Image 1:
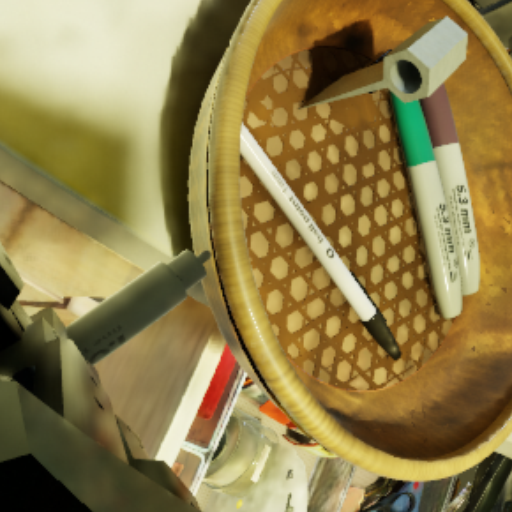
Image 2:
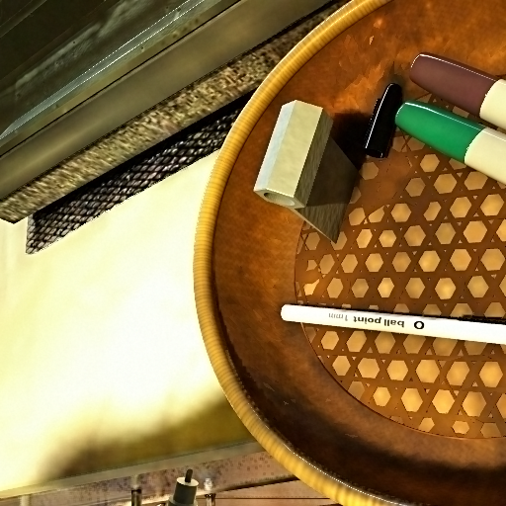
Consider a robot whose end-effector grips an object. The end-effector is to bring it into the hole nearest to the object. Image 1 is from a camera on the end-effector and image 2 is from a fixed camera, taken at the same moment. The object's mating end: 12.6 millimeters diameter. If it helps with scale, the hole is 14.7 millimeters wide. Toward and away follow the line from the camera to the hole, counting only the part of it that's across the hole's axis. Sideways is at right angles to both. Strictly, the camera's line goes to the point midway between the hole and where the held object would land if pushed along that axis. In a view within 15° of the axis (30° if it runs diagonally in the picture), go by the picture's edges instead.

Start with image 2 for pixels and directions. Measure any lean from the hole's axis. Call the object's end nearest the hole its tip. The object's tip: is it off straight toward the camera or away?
Toward, by 6°.
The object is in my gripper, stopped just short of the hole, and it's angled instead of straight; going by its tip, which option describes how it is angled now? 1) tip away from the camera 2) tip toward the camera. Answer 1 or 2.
2
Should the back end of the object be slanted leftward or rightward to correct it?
It should be slanted leftward.
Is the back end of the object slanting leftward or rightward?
It slants rightward.
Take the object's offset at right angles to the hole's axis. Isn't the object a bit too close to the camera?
Yes
